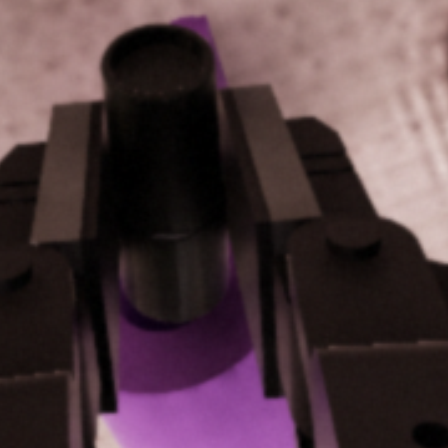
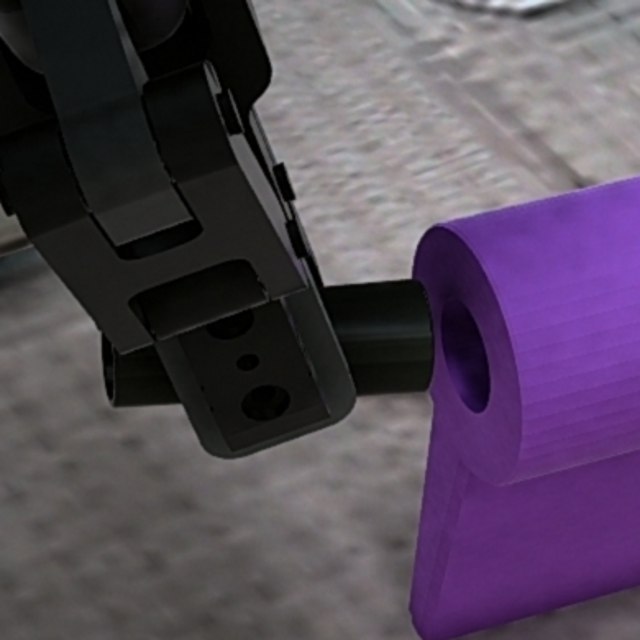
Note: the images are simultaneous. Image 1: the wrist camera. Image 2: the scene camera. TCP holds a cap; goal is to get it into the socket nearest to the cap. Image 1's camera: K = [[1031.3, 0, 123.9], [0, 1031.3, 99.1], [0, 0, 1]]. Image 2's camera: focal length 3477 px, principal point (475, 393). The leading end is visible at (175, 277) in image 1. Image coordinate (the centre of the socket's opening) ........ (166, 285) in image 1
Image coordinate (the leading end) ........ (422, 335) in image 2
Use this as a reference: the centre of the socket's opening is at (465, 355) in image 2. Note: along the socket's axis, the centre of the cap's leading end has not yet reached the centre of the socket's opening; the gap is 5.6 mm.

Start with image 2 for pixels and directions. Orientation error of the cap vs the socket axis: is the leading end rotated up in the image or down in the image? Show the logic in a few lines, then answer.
Leading end at (422, 335)
30 mm back along its center line: (208, 351)
If it were straight, that would be at (219, 386)
The difference has a component of 36.4 px up in the image
At about 7.36 px/mm, that's 36.4 / 7.36 = 4.9 mm
Its rear end leans asin(4.9 / 30) = 9° that way, so its leading end points down in the image
Answer: down

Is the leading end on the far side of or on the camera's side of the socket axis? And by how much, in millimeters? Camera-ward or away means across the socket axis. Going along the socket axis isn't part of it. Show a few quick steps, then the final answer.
Image 2: leading end at (422, 335), socket at (465, 355)
Image 1: leading end at (175, 277), socket at (166, 285)
Let g be the gap along the axis, d the offset away from image 2's camera, and s the offset downward in image 2
s ≈ -4.1 mm
In image 2 it looks 5.1 mm out along the axis: 0.94 g + 0.35 d = 5.1
In image 1 it looks 1.7 mm across the axis (right is positive): 0.87 d - 0.48 s = 1.7
Solving: g = 5.5 mm, d = -0.3 mm
Answer: camera's side, 0.3 mm

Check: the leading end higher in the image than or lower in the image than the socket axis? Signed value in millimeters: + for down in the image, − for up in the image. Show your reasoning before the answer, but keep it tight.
Leading end at (422, 335), socket at (465, 355)
Gap along the axis ≈ 5.6 mm
Pushed straight in, it lands at (458, 326)
Its miss has a component of 29.8 px up in the image
Scale that way ≈ 7.2 px/mm
Offset = 29.8 / 7.2 = 4.1 mm
Answer: -4.1

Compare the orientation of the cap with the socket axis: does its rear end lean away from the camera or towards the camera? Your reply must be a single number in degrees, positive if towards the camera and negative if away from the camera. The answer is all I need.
-7
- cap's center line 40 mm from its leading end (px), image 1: (158, 81)
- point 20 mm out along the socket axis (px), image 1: (129, 203)
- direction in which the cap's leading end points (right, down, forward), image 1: [0.08, 0.71, 0.70]
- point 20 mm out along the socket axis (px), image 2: (332, 389)
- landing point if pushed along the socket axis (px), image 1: (184, 298)
